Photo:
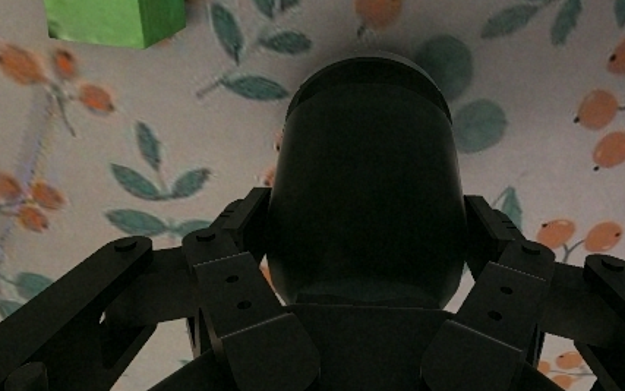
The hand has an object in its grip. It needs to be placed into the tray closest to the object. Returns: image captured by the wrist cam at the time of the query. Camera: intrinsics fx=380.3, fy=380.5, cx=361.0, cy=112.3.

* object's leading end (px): [367, 150]
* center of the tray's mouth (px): [368, 137]
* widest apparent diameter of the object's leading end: 174 px
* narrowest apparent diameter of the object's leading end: 118 px
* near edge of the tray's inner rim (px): [369, 61]
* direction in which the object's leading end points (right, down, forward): [0.03, -0.67, 0.75]
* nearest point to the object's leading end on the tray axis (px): [367, 159]
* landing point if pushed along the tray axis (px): [368, 129]

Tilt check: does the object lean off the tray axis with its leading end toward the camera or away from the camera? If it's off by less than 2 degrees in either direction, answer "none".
toward

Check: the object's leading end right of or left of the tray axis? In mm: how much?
left, 0.1 mm

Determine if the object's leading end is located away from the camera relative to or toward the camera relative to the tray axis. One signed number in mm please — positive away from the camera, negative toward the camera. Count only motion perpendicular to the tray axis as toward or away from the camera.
-4.5
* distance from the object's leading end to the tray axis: 4.5 mm
